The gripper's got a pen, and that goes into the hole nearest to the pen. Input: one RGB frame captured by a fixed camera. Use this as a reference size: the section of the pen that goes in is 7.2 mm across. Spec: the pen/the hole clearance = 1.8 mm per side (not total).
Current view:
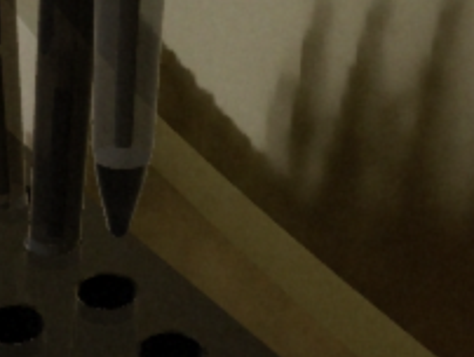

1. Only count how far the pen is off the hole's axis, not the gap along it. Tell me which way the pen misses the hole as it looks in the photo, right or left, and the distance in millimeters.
Right, 1.7 millimeters
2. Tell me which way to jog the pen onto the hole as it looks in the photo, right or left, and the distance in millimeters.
Left, 1.7 millimeters
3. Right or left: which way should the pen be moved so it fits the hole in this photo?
left
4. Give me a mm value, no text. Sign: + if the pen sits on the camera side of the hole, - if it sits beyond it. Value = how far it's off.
-6.0
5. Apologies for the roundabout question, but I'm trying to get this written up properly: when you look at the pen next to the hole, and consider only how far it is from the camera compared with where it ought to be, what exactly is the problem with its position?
It's too far from the camera
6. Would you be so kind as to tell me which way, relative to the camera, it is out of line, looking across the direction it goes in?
Away from the camera
